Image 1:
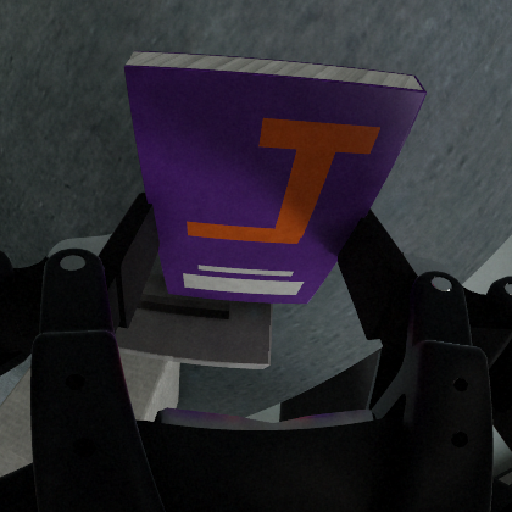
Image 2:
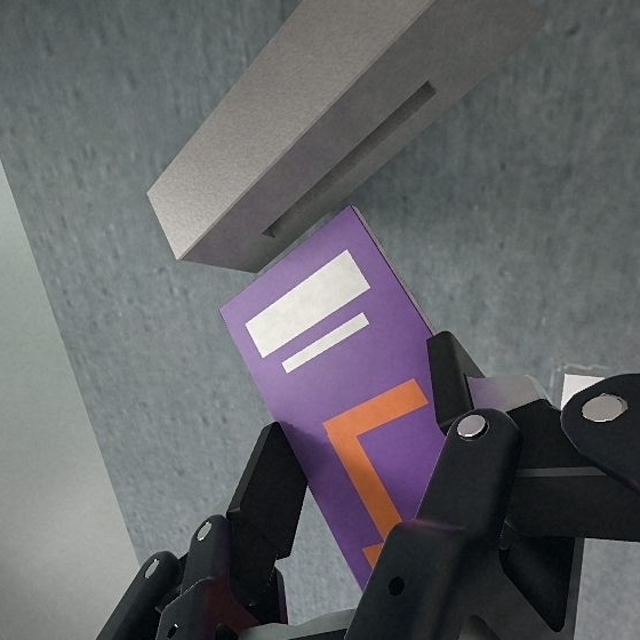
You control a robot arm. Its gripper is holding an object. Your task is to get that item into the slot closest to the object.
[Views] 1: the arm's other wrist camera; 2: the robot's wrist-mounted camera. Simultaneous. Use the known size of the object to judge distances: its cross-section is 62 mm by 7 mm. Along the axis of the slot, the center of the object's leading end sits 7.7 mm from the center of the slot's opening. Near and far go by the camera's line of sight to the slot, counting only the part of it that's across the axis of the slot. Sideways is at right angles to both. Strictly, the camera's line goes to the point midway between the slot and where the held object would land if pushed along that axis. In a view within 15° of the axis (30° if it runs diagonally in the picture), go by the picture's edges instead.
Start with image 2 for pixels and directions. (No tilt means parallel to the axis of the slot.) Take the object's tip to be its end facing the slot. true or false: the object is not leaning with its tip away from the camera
true
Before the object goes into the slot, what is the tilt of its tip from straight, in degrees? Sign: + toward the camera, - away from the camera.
+6°
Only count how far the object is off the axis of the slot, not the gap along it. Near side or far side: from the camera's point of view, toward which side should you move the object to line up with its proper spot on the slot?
Near side
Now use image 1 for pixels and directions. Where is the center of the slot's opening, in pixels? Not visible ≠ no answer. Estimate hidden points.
(161,304)
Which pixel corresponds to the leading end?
(238,294)
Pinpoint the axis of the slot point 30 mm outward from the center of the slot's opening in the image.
(149,285)
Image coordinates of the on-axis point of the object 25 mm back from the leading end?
(244,271)
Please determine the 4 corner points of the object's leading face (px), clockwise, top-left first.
(170,280), (307,290), (307,303), (167,293)
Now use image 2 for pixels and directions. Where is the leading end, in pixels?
(281,263)
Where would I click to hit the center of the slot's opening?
(340,169)
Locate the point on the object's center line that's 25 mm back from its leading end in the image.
(316,325)
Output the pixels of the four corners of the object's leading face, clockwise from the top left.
(217,309), (349,203), (357,207), (228,308)
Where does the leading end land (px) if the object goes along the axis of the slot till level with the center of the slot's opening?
(272,245)
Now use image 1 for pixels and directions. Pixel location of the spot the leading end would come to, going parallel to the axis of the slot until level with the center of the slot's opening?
(238,298)
